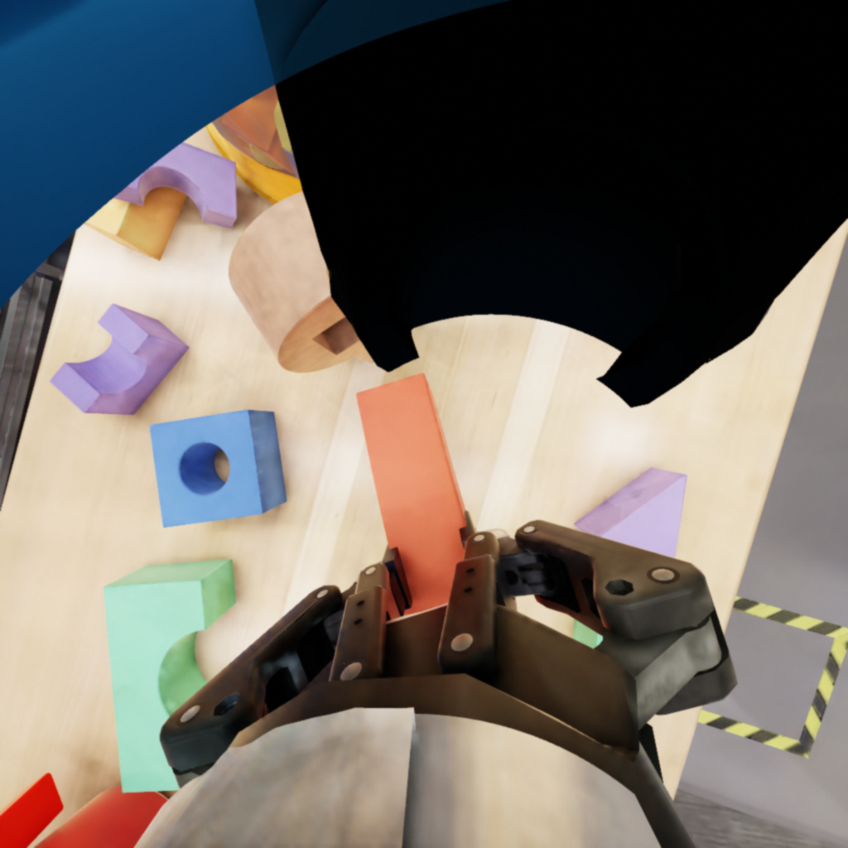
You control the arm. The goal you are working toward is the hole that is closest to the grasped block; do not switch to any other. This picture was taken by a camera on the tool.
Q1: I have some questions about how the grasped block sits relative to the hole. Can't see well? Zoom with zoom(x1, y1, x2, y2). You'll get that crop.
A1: zoom(150, 230, 610, 690)
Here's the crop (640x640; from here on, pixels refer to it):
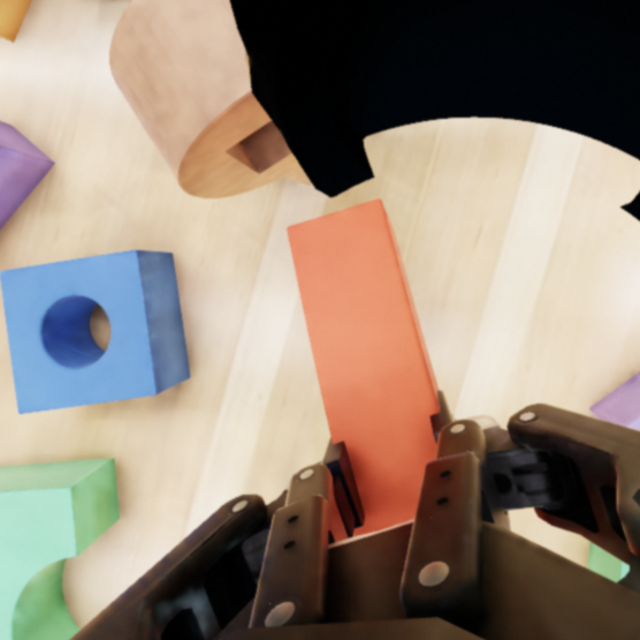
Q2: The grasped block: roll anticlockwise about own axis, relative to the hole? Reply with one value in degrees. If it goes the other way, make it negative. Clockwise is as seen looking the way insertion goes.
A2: 0
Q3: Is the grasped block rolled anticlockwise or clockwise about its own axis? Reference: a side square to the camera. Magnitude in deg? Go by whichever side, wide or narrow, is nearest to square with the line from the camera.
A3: Anticlockwise, 8 degrees
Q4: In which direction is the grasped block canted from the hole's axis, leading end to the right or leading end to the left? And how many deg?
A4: Right, 17 degrees
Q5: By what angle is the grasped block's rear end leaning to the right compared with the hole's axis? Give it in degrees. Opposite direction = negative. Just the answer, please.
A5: -17
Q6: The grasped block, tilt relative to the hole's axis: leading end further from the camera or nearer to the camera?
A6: Further
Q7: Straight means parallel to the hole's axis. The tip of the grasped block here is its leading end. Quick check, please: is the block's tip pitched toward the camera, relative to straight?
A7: No
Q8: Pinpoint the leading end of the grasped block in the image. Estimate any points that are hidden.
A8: [344, 227]
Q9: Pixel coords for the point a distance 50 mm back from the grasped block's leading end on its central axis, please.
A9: [375, 349]
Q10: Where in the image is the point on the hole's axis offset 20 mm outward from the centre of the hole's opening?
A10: [311, 178]
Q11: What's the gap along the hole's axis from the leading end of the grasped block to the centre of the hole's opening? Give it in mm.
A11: 43.3 mm
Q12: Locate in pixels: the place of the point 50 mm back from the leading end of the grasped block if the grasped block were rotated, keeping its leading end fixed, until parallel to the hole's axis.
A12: [411, 333]
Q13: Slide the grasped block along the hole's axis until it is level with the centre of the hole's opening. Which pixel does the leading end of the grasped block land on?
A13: [287, 138]
